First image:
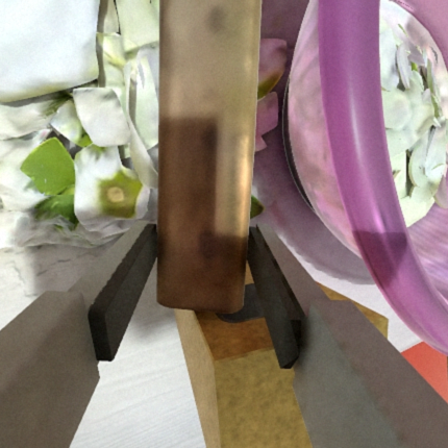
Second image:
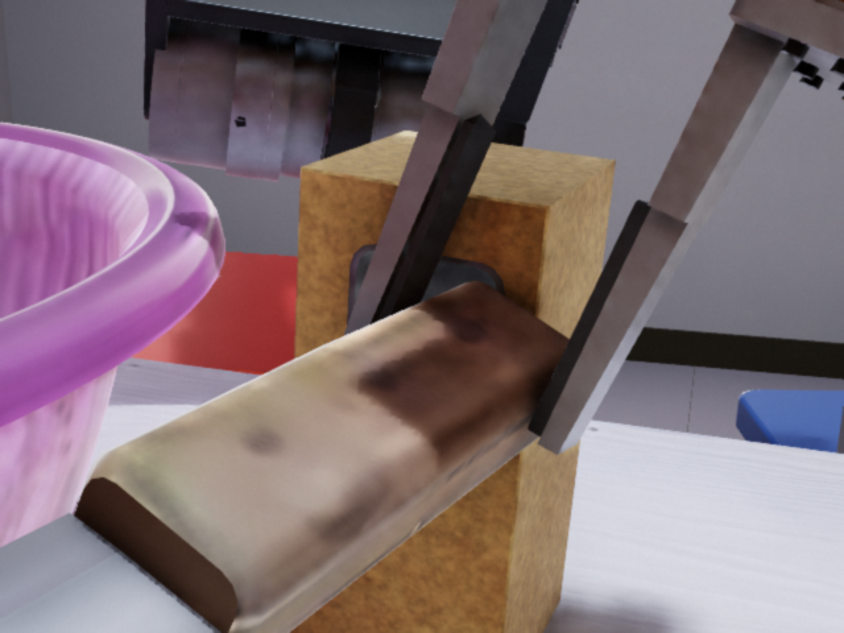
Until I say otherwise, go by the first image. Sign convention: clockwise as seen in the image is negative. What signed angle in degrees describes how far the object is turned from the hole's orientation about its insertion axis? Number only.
-22

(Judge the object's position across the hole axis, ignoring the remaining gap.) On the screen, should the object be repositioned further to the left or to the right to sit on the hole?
It should be repositioned further to the right.

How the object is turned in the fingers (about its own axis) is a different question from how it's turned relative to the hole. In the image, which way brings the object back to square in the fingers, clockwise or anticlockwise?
anticlockwise

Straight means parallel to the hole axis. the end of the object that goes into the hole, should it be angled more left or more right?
right

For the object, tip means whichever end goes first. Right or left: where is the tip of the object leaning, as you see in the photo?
left
